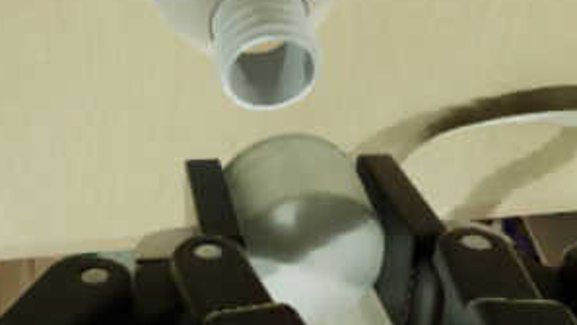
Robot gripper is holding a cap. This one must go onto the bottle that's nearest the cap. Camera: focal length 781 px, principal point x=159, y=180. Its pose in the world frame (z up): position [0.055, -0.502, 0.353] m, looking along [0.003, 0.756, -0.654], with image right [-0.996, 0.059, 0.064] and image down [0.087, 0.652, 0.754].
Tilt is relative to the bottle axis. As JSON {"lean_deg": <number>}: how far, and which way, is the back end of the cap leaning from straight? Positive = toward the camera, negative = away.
{"lean_deg": 17}

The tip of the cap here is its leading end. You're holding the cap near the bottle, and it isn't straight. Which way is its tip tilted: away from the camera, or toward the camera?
away

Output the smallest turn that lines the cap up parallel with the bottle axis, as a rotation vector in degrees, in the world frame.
[-18, 0, 0]

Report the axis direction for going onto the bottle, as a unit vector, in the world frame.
[0.00, 0.00, -1.00]

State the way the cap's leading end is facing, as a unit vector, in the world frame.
[0.01, 0.31, -0.95]

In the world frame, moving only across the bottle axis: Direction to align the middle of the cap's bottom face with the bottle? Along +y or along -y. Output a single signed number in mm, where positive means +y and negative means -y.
-1

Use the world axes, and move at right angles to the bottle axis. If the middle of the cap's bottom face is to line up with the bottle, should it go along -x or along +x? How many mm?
3 mm -x

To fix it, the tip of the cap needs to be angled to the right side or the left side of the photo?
It needs to be angled to the right side.

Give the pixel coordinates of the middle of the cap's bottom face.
x=285, y=197

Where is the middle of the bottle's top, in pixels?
x=271, y=74

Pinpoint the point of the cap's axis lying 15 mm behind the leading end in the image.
x=299, y=237

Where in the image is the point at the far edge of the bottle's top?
x=278, y=108

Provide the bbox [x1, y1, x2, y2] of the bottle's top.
[221, 34, 321, 110]

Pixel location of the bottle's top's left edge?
x=222, y=86

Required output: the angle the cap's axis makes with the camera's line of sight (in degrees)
34

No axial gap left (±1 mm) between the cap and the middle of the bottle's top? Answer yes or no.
no

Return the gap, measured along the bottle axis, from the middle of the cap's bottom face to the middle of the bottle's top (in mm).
39

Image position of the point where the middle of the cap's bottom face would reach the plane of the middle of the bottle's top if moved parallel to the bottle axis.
x=259, y=77
